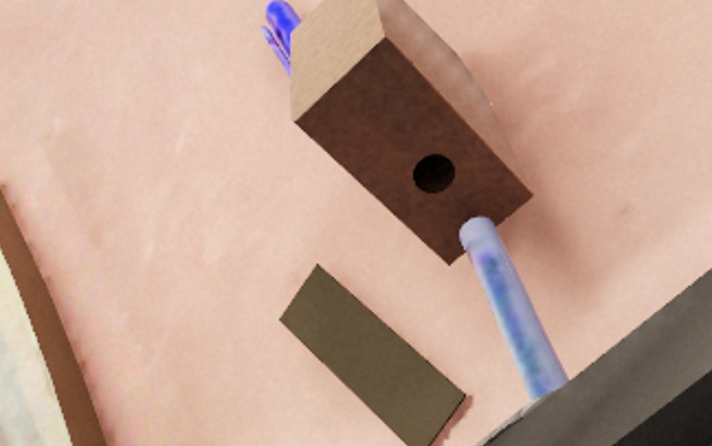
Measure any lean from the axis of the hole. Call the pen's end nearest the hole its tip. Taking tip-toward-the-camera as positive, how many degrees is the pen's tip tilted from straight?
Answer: 10.6 degrees

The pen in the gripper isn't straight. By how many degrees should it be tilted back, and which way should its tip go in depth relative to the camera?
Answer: 10.6°, tip away from the camera

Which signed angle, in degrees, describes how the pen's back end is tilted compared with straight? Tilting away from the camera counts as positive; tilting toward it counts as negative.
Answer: +10.6°

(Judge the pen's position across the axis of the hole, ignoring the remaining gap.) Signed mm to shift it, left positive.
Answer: 4.6 mm

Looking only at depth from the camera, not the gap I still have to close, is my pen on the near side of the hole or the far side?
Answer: It's on the far side.

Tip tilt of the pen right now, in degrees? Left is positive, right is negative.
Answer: +4.6°

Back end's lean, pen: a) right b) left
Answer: a

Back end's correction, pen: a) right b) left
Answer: b
